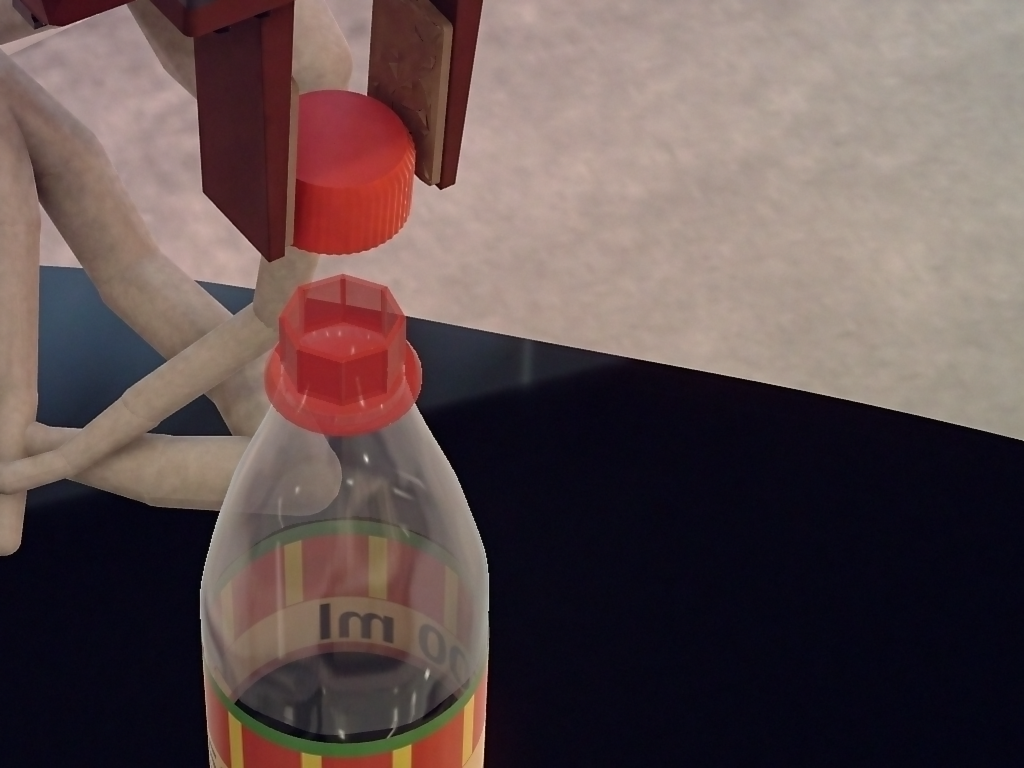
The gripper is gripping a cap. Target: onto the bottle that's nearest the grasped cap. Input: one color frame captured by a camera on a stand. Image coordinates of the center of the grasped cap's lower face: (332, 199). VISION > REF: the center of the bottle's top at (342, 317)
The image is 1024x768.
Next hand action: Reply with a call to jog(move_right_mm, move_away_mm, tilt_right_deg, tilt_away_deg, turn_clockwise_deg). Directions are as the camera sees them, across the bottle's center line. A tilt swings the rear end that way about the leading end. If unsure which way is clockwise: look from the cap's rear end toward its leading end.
jog(1.7, -2.6, -3, 1, 0)

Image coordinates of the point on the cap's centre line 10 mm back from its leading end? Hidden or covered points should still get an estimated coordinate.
(334, 161)

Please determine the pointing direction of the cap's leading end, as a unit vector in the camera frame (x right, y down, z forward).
[-0.08, 0.68, 0.73]

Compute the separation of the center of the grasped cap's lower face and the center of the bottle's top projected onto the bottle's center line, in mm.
29.2 mm

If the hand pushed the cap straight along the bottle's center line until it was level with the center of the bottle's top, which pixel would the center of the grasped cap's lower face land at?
(333, 308)
